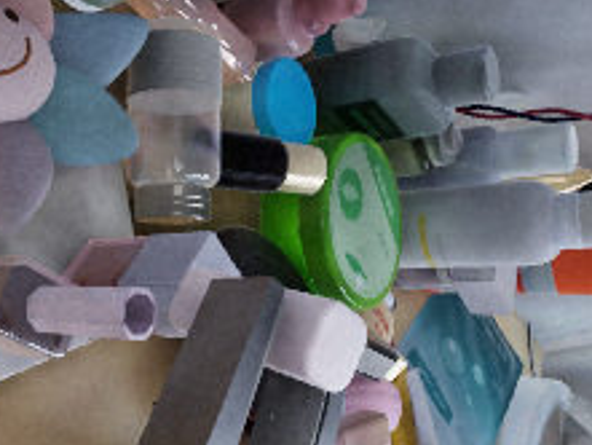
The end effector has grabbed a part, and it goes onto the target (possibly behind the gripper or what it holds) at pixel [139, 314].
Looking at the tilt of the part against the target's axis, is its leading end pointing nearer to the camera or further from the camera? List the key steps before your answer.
If it were straight, the part would be seen about 50° from end-on
It's seen about 40° from end-on
Its rear end leans 50 - 40 = 10° nearer to the camera, so its leading end points further from the camera
Answer: Further
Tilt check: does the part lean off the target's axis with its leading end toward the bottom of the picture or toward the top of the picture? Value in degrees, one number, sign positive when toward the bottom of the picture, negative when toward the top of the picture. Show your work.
Leading end at (198, 303)
30 mm back along its center line: (287, 332)
If it were straight, that would be at (305, 307)
The difference has a component of 25.1 px toward the bottom of the picture
At about 4.77 px/mm, that's 25.1 / 4.77 = 5.3 mm
Its rear end leans asin(5.3 / 30) = 10° that way, so its leading end points toward the top of the picture
Answer: -10
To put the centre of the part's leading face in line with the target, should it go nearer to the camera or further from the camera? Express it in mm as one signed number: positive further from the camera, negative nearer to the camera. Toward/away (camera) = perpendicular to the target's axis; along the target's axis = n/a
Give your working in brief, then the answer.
Leading end at (198, 303), target at (139, 314)
Gap along the axis ≈ 16.3 mm
Pushed straight on, it lands at (151, 302)
Its miss has a component of 11.3 px further from the camera
Scale that way ≈ 2.74 px/mm
Offset = 11.3 / 2.74 = 4.1 mm
Answer: -4.1
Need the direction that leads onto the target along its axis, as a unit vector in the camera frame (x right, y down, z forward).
[-0.76, 0.05, 0.65]
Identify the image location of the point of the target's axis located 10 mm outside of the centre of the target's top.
(167, 315)
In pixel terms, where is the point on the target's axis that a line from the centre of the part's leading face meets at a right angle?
(187, 316)
